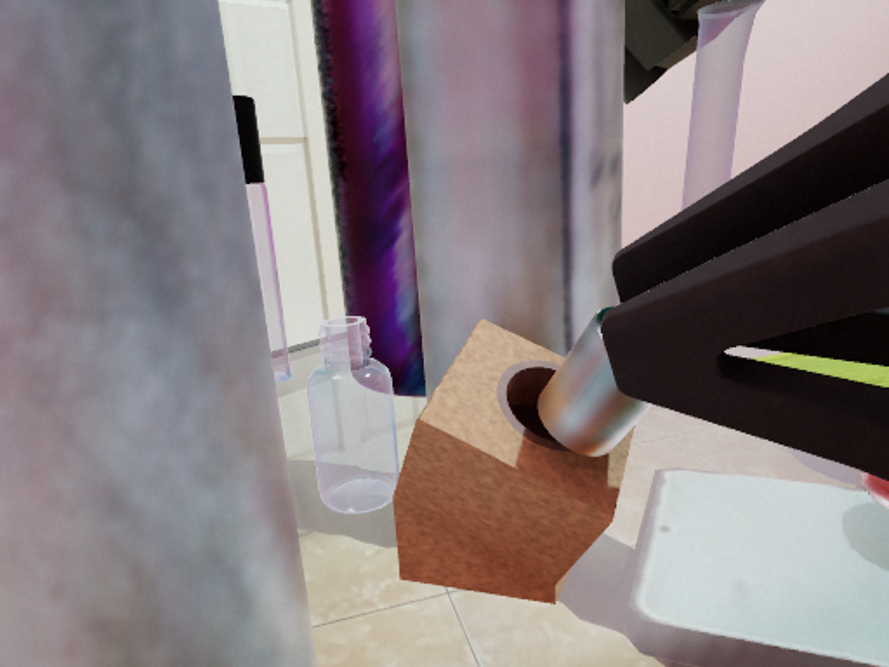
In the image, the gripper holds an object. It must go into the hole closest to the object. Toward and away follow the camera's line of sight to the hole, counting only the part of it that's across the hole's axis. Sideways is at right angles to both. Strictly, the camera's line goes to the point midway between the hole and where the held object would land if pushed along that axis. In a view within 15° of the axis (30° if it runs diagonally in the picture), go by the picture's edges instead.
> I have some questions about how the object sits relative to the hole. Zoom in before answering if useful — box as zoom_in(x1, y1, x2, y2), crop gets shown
zoom_in(420, 300, 660, 540)
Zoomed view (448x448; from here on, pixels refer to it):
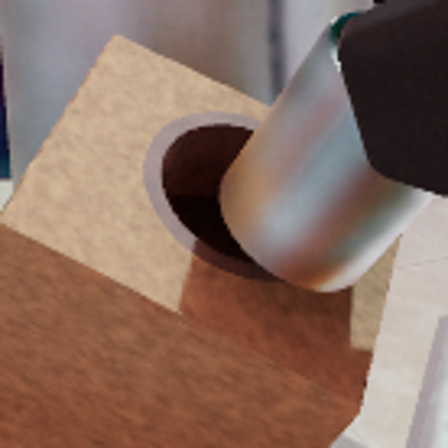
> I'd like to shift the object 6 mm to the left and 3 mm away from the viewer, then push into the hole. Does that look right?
Not yet. Tilt the object's rear end 5 degrees to the left and 6 degrees toward the viewer, pivoting on its leading end. Then make that move, and slide it straight in.
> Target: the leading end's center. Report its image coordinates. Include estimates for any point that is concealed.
(293, 221)
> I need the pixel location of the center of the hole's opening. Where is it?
(245, 190)
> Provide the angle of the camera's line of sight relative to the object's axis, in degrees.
51
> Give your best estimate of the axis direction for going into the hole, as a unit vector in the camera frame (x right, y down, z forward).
[-0.21, 0.69, 0.69]
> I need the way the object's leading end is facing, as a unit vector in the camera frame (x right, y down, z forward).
[-0.33, 0.70, 0.63]
